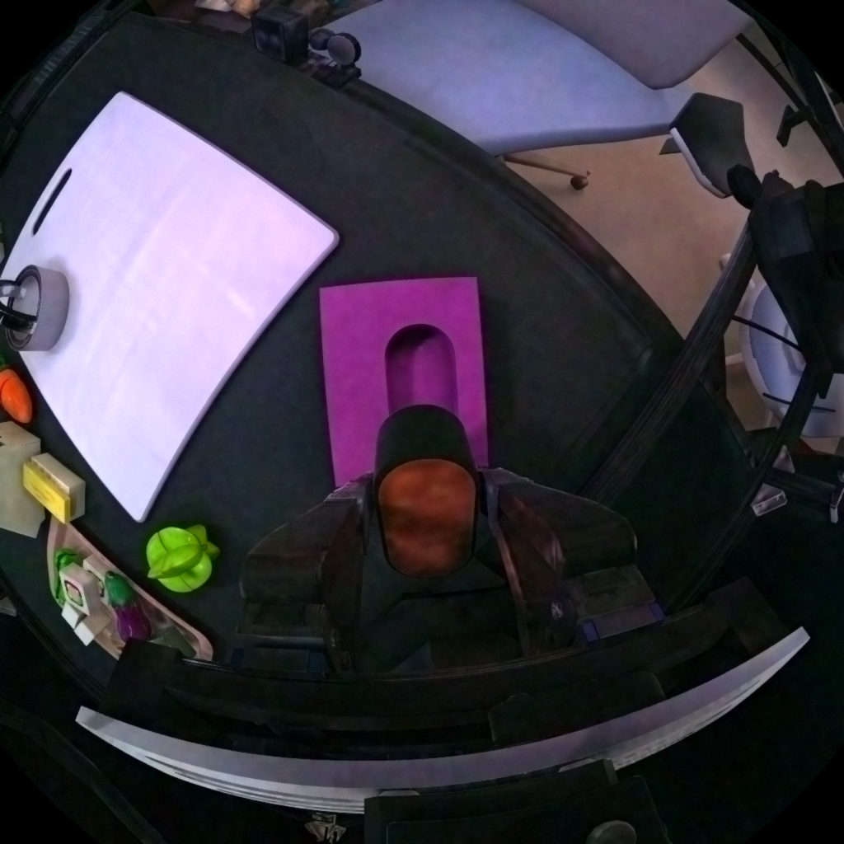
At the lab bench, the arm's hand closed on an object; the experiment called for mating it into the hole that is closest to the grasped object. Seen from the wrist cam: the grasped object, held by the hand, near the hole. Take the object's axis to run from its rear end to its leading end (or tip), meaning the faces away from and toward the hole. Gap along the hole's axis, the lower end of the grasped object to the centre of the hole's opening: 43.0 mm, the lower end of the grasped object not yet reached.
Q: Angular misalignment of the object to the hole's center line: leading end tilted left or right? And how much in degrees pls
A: left, 1.6 degrees
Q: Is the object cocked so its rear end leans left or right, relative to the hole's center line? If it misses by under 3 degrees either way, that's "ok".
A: ok
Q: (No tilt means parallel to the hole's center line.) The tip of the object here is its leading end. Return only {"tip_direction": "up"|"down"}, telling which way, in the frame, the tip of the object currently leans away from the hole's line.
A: {"tip_direction": "up"}
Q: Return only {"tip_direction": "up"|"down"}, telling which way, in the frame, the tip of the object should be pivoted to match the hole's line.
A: {"tip_direction": "down"}
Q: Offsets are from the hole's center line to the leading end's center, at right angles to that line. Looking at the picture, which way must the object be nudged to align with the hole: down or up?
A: Up
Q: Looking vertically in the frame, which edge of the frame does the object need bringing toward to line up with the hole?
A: The top edge
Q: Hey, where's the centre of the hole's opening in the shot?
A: (422, 388)
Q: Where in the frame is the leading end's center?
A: (423, 471)
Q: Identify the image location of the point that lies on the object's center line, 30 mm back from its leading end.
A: (428, 521)
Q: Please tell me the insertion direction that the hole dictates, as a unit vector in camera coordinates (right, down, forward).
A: [-0.04, -0.13, 0.99]
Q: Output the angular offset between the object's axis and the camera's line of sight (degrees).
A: 39.2 degrees
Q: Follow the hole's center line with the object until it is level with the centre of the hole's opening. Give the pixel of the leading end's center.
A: (420, 451)
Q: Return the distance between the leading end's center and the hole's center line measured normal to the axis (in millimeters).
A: 34.8 mm
